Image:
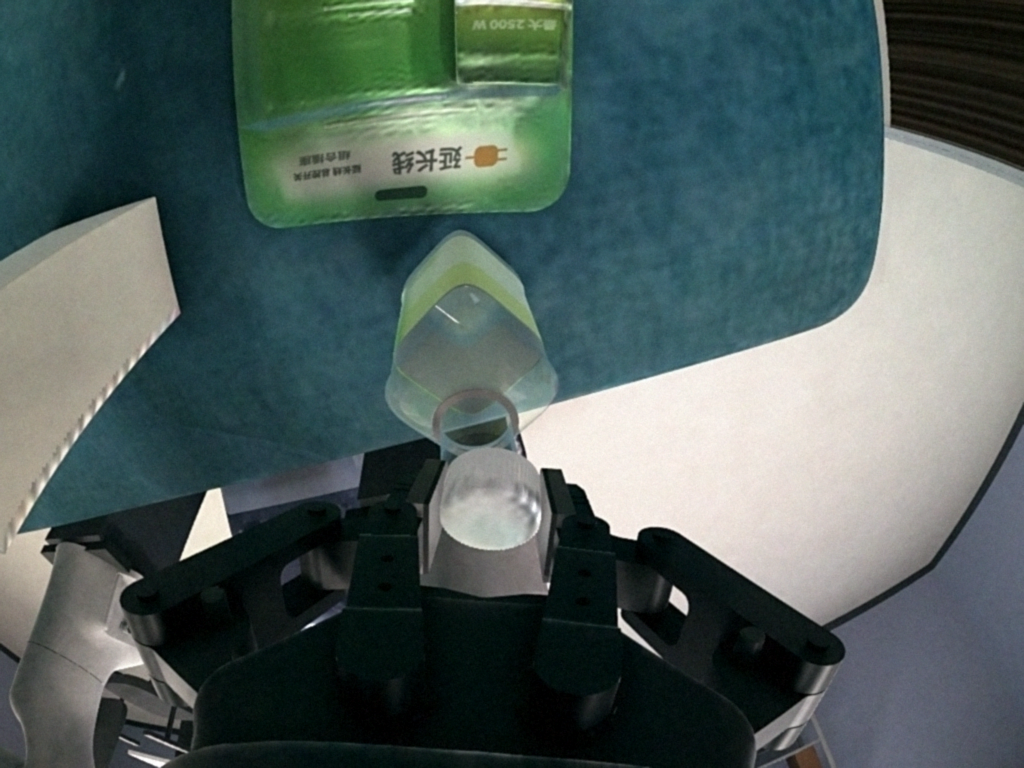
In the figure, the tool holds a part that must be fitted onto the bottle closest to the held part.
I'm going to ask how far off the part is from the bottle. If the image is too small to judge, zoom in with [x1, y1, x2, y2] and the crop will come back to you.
[380, 340, 620, 580]
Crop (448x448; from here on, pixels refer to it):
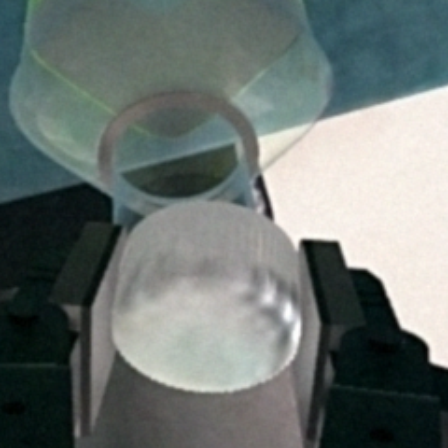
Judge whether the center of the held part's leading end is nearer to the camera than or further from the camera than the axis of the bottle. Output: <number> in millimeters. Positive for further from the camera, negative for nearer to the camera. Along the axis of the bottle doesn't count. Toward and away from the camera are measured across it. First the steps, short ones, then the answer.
Leading end at (210, 265), bottle at (178, 160)
Gap along the axis ≈ 23.5 mm
Pushed straight on, it lands at (199, 181)
Its miss has a component of 23.1 px further from the camera
Scale that way ≈ 3.86 px/mm
Offset = 23.1 / 3.86 = 6.0 mm
Answer: 6.0
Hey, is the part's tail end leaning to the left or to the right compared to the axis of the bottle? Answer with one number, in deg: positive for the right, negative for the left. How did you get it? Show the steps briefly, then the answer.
Leading end at (210, 265)
10 mm back along its center line: (207, 307)
If it were straight, that would be at (216, 306)
The difference has a component of 9.0 px to the left
At about 5.82 px/mm, that's 9.0 / 5.82 = 1.5 mm
Its tail end leans asin(1.5 / 10) = 9° that way, so its leading end points to the right
Answer: -9
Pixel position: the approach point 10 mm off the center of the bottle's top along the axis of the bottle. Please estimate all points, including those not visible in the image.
(182, 194)
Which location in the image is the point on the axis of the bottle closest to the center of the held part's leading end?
(188, 244)
